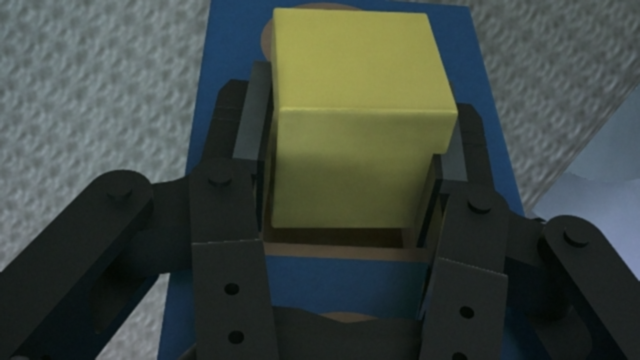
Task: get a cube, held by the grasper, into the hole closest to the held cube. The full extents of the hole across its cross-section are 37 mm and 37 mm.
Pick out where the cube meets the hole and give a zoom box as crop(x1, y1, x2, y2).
crop(120, 0, 470, 350)
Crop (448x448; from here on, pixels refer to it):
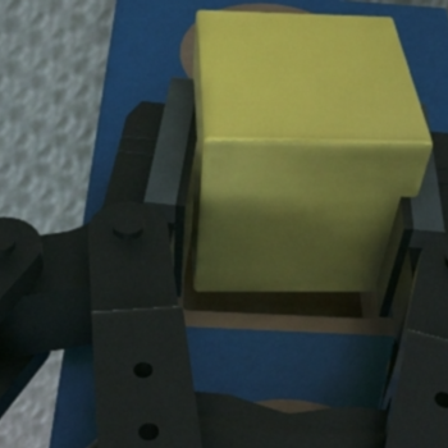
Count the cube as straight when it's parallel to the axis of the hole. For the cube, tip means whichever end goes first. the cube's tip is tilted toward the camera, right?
yes
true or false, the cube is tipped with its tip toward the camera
true
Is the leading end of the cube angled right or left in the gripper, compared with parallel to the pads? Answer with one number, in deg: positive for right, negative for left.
0
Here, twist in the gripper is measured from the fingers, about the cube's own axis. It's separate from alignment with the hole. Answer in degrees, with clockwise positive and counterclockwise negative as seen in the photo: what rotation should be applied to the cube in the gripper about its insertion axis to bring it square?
+8°
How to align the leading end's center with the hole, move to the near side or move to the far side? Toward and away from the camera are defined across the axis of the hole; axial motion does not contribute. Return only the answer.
Near side
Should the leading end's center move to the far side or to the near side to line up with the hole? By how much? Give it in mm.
Near side, 2.1 mm
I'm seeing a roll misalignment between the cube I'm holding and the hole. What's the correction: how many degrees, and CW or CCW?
3° CW
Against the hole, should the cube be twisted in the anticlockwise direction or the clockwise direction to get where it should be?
clockwise
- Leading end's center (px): (282, 222)
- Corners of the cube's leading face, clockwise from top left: (187, 159), (358, 162), (389, 293), (193, 293)
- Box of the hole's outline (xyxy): [182, 168, 383, 319]
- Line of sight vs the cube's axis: 45°
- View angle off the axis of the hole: 42°
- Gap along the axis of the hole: 2.6 mm
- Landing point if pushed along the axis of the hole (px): (281, 231)
